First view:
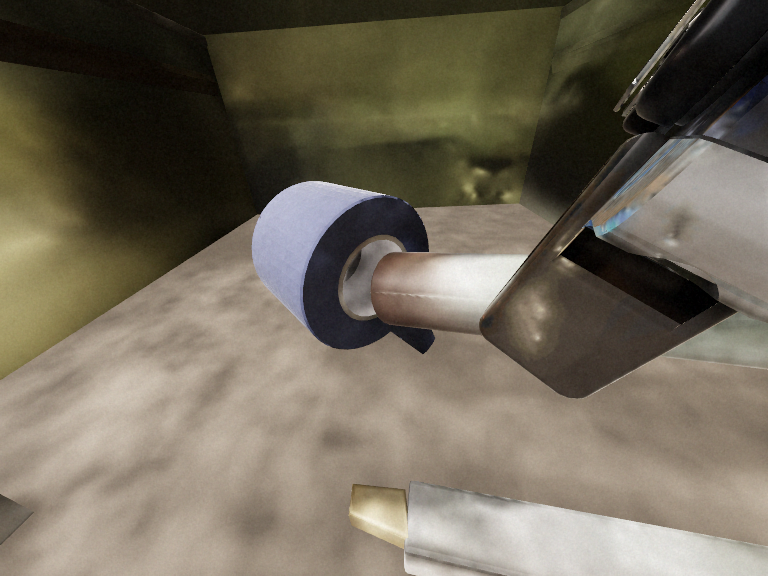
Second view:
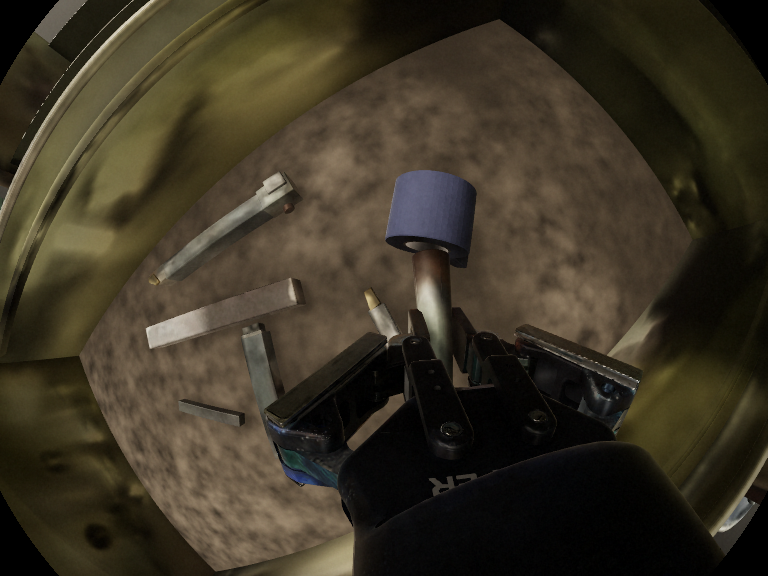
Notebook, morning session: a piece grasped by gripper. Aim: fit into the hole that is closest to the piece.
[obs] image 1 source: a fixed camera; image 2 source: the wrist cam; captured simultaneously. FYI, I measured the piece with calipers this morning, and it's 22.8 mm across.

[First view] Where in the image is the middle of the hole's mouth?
[377, 279]
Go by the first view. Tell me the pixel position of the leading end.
[394, 288]
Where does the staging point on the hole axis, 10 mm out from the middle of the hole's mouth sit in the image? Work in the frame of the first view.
[399, 291]
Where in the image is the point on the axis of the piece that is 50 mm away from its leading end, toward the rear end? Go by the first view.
[600, 304]
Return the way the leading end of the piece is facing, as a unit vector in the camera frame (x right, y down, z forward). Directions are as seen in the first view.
[-0.77, -0.06, 0.64]
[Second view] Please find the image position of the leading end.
[430, 257]
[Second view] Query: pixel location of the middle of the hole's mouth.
[426, 247]
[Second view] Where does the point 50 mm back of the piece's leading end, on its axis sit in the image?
[436, 341]
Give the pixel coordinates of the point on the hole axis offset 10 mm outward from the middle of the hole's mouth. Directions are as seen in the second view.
[424, 264]
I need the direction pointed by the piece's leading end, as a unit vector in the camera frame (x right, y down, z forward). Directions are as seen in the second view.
[-0.02, -0.95, 0.32]
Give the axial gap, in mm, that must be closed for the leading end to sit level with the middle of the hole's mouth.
4.5 mm
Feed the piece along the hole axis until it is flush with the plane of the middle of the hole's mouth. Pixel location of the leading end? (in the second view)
[431, 249]
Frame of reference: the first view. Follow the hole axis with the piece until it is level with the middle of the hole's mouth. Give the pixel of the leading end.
[384, 283]
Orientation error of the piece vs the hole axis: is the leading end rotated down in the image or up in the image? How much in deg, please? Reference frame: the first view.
down, 19°
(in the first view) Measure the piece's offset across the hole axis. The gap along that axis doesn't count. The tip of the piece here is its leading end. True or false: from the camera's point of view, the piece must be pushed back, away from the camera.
False
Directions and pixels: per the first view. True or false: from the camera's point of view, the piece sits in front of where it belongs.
False
